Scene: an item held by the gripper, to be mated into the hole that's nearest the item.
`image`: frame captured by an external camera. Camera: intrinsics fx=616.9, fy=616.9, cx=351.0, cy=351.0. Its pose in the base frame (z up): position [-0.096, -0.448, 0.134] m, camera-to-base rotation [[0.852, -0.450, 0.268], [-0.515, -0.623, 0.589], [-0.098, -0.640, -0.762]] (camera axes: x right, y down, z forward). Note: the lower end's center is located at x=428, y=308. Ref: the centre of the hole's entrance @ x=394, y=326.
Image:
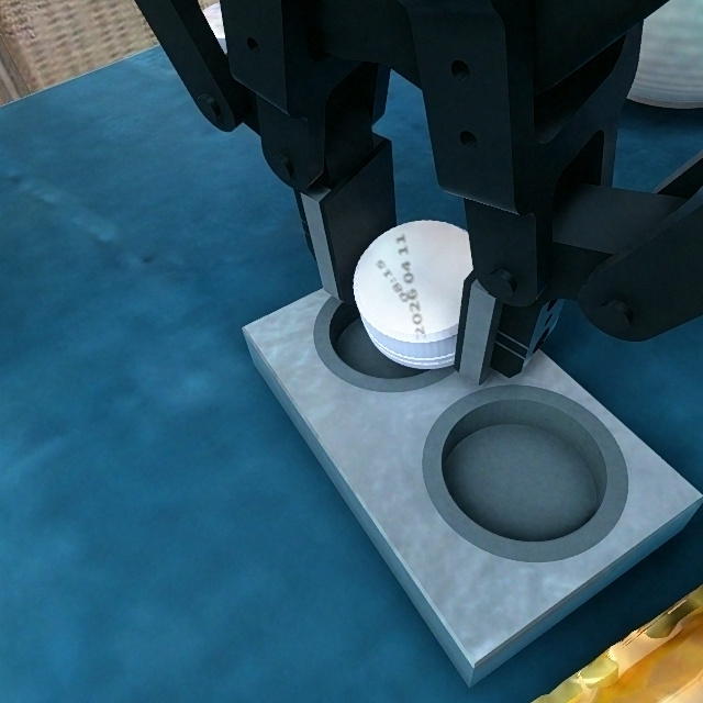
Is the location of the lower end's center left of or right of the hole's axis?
Right
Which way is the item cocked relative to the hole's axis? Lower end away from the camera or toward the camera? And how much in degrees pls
16° away
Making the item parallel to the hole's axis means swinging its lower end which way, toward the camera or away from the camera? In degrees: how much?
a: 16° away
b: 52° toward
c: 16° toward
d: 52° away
c
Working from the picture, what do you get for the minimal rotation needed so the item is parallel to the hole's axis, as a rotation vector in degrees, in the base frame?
[-11, 12, 0]
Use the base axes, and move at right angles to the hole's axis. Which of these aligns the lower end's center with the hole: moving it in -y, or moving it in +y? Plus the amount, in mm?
4.2 mm +y
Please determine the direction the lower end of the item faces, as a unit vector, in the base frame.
[0.21, 0.19, -0.96]
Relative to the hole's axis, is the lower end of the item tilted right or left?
Right
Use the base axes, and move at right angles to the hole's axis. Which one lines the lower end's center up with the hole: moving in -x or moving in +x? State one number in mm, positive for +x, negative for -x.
-7.8
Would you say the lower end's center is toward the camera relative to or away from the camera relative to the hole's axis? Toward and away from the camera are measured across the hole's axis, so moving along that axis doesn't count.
Away
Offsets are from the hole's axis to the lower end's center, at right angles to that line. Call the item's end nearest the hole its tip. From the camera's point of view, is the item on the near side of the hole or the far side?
The far side.
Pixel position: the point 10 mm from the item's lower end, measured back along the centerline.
x=426, y=289
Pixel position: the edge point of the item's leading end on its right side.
x=496, y=303
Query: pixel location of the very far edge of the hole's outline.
x=393, y=280
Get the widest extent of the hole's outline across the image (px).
132
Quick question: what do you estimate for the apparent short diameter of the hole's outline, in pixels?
97
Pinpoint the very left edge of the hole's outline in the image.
x=329, y=329
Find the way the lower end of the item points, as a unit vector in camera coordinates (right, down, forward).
[0.18, 0.40, 0.90]
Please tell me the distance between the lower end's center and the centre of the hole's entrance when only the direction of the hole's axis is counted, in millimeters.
5.3
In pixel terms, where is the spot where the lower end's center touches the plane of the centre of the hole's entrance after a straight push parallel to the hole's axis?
x=428, y=322
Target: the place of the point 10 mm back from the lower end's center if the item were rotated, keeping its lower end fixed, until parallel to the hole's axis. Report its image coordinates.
x=428, y=279
